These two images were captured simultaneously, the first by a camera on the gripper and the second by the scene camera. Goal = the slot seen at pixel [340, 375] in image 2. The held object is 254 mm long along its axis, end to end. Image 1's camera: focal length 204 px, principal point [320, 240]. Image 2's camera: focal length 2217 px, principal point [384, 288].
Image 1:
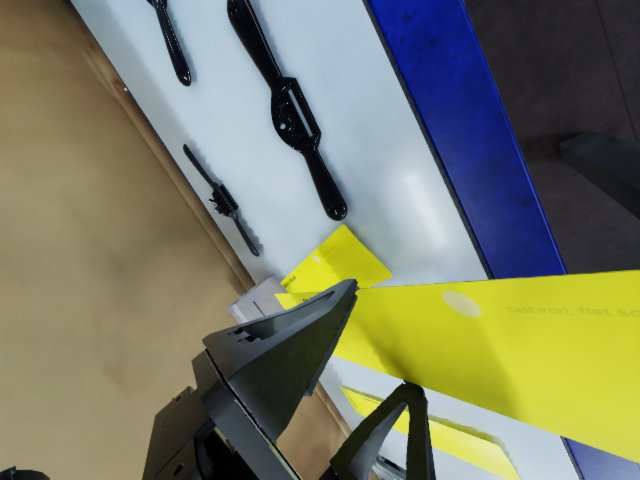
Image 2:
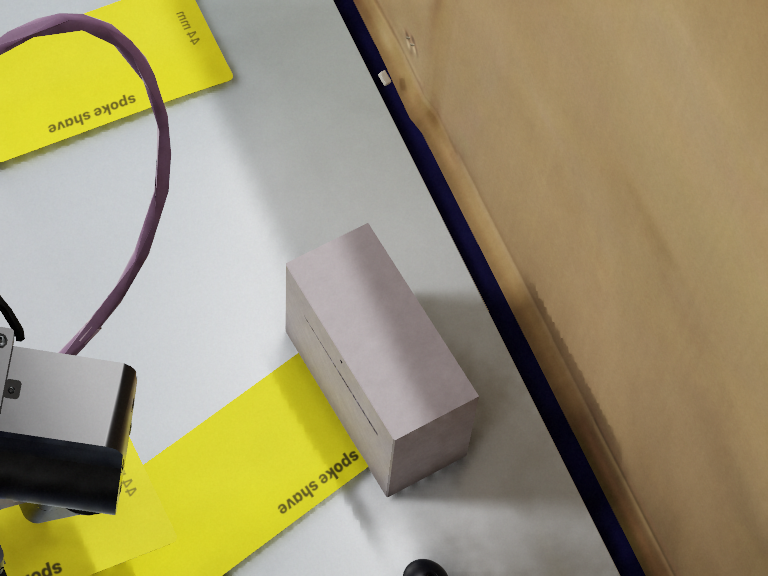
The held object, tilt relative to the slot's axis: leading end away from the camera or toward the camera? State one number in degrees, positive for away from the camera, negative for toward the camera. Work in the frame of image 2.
+5
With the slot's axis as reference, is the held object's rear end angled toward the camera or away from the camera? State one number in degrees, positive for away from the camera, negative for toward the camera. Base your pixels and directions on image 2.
-5
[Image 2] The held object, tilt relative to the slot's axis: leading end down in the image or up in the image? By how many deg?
down, 6°
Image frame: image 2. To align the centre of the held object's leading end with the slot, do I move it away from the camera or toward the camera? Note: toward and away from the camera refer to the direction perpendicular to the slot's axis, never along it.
away
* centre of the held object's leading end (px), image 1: [292, 320]
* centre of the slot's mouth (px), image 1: [268, 320]
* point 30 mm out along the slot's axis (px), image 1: [276, 319]
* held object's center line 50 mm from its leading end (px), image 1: [317, 325]
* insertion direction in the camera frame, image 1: [-0.59, 0.35, 0.73]
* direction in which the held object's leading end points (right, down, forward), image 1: [-0.55, 0.24, 0.80]
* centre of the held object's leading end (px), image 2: [147, 474]
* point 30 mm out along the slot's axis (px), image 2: [289, 401]
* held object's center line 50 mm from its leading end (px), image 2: [52, 512]
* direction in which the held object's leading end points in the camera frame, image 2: [0.88, -0.33, 0.34]
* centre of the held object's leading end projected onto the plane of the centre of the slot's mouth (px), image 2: [348, 372]
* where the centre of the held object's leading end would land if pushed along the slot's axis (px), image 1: [256, 325]
